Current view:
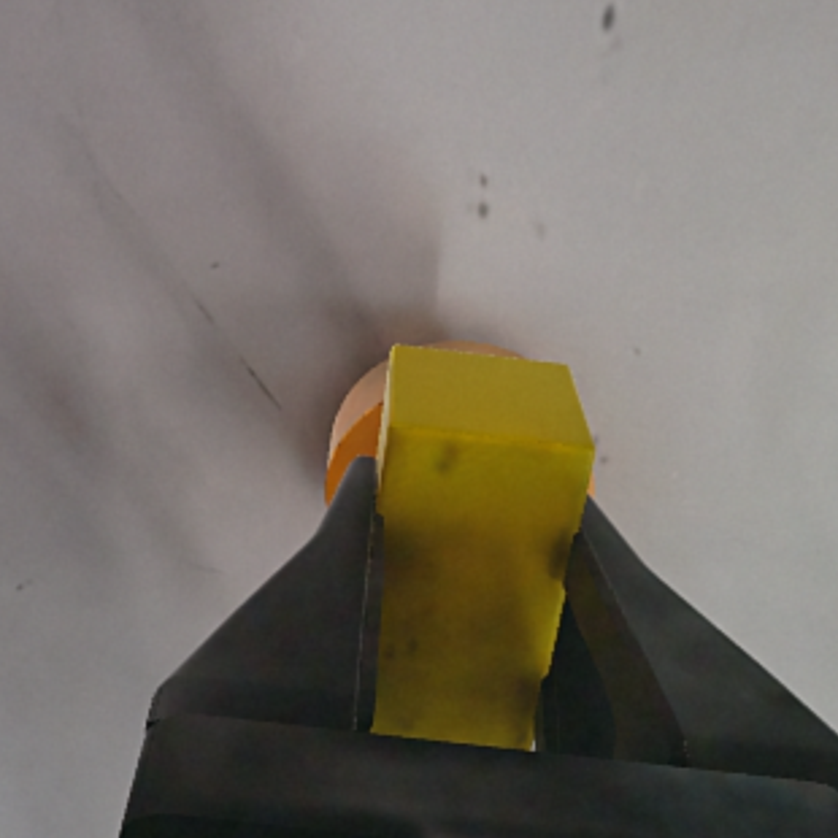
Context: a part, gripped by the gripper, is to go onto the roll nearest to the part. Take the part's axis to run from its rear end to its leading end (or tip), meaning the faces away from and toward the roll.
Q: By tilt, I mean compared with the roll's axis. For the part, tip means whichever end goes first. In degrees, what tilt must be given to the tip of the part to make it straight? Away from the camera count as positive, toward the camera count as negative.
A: -5°
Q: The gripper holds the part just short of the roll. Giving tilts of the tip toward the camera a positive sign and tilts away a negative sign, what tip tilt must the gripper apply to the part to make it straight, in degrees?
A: +5°
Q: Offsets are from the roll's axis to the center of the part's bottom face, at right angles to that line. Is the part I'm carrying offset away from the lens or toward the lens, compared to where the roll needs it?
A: It's offset toward the lens.
